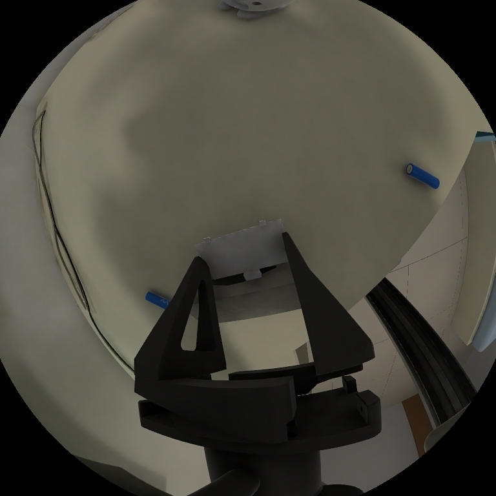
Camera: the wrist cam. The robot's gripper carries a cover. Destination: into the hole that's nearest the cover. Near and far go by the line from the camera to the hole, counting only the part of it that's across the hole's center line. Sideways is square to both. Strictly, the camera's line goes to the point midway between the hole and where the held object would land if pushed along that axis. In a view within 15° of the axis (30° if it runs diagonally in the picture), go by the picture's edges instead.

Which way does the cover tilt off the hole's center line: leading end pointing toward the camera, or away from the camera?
toward
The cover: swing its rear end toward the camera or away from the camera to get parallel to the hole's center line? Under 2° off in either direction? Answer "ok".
toward
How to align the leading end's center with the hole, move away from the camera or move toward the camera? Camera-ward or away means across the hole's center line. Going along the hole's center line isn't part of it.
away
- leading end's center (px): (253, 276)
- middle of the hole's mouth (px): (236, 278)
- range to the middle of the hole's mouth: 14.3 cm
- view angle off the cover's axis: 52°
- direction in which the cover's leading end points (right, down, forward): [0.34, 0.80, 0.49]
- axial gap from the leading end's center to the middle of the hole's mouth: 4.4 mm
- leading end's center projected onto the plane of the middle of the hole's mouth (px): (255, 280)
